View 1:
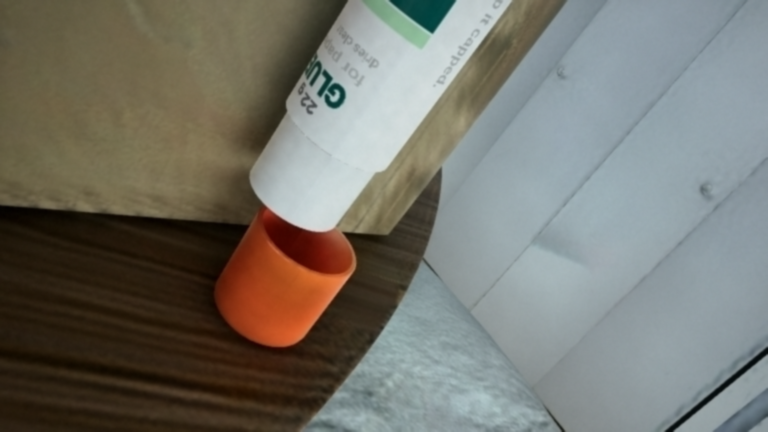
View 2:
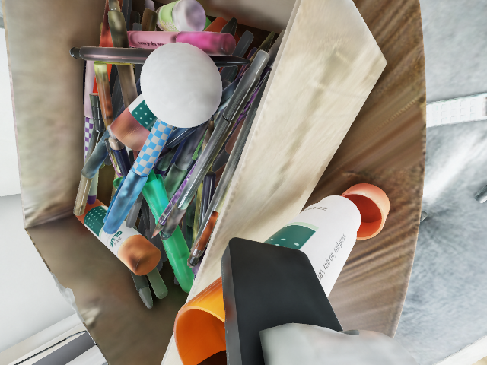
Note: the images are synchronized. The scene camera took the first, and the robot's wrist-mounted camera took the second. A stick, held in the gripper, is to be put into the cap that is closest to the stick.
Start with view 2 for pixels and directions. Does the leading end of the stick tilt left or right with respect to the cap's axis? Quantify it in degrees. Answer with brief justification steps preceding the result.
Leading end at (336, 216)
50 mm back along its center line: (301, 259)
If it were straight, that would be at (297, 258)
The difference has a component of 3.8 px right
At about 2.69 px/mm, that's 3.8 / 2.69 = 1.4 mm
Its tail end leans asin(1.4 / 50) = 2° that way, so its leading end points left
Answer: Left, 2°

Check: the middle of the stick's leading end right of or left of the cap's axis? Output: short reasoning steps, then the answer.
Leading end at (336, 216), cap at (356, 215)
Gap along the axis ≈ 6.1 mm
Pushed straight in, it lands at (339, 213)
Its miss has a component of 16.5 px left
Scale that way ≈ 1.99 px/mm
Offset = 16.5 / 1.99 = 8.3 mm
Answer: Left
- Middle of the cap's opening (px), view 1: (309, 237)
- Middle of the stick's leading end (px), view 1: (294, 196)
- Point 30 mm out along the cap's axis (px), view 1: (376, 137)
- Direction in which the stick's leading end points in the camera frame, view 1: [-0.56, 0.72, 0.42]
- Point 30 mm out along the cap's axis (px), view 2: (340, 237)
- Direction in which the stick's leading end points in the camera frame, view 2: [0.57, -0.20, 0.80]
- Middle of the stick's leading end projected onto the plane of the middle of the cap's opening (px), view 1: (282, 215)

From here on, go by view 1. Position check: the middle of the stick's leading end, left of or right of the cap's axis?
Left

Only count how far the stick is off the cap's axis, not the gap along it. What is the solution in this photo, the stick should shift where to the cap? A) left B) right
B
